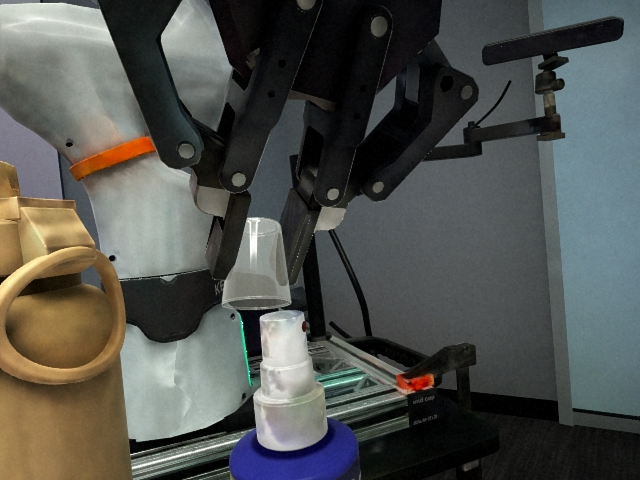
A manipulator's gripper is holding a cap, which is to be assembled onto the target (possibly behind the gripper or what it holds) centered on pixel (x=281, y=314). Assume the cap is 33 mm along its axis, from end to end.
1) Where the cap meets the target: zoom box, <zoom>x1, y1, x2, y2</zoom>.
<zoom>200, 170, 380, 350</zoom>
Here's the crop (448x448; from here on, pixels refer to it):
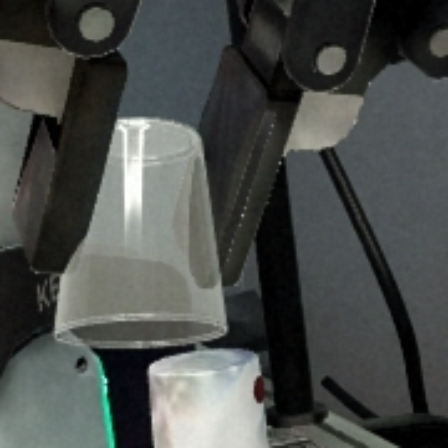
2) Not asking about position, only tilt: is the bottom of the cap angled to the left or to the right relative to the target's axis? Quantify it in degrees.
left, 4°
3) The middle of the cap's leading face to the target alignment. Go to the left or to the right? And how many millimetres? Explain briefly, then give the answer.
Bottom at (141, 334), target at (203, 360)
Gap along the axis ≈ 4.6 mm
Pushed straight on, it lands at (144, 363)
Its miss has a component of 59.5 px to the left
Scale that way ≈ 6.4 px/mm
Offset = 59.5 / 6.4 = 9.3 mm
Answer: right, 9.3 mm
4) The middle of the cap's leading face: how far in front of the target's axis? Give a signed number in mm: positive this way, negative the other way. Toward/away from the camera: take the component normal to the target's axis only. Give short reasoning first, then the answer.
Bottom at (141, 334), target at (203, 360)
Gap along the axis ≈ 4.6 mm
Pushed straight on, it lands at (144, 363)
Its miss has a component of 3.2 px away from the viewer
Scale that way ≈ 1.25 px/mm
Offset = 3.2 / 1.25 = 2.6 mm
Answer: -2.6
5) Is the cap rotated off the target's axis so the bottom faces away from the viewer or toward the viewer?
toward
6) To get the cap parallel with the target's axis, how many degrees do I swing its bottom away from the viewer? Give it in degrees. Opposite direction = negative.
19
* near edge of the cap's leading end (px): (140, 319)
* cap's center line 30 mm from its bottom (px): (140, 155)
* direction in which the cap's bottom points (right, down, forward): [0.06, 0.95, -0.31]
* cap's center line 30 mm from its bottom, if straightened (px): (124, 145)
